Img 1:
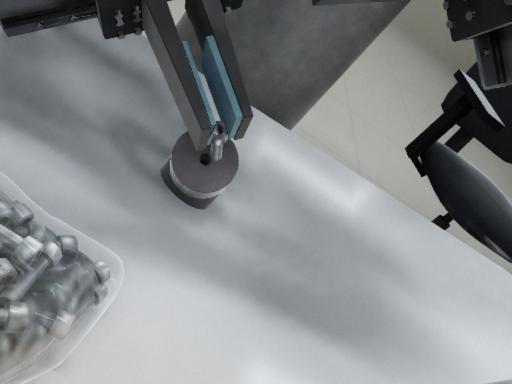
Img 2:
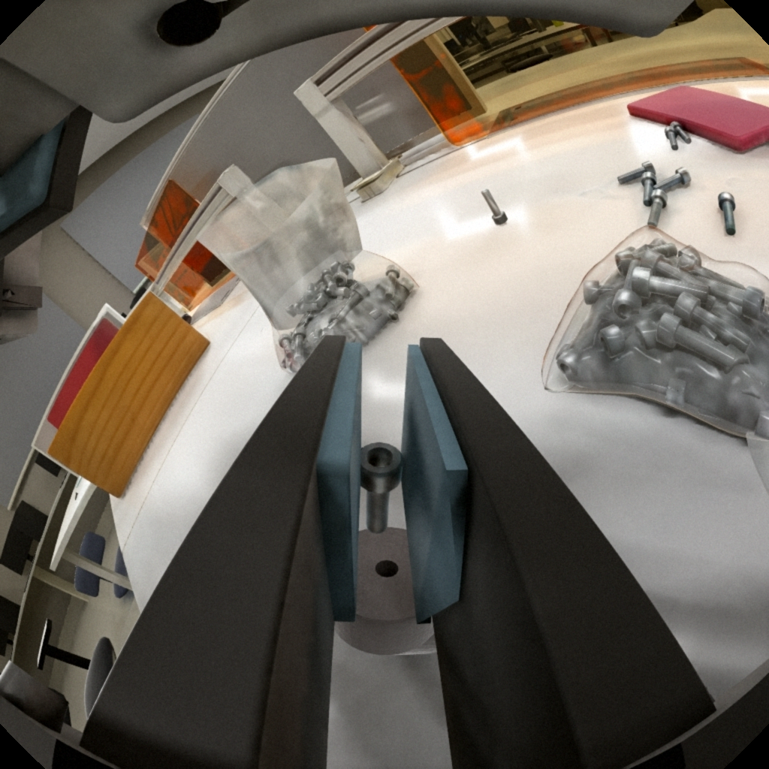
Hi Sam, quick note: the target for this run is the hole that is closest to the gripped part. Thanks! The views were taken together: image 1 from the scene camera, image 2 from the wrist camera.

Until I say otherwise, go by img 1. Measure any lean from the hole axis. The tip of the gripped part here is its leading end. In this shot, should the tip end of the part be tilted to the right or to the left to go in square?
It should be tilted to the left.
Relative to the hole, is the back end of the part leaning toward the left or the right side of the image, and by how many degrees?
Toward the left side, 5 degrees
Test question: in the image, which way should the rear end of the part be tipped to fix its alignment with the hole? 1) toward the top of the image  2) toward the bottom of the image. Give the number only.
2
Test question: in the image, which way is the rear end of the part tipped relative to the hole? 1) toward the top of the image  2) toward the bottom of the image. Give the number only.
1
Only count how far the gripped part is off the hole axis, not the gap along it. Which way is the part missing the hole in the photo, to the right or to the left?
It's missing it to the right.
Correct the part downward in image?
No
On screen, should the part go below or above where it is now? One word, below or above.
above
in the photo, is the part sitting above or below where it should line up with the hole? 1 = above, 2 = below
2
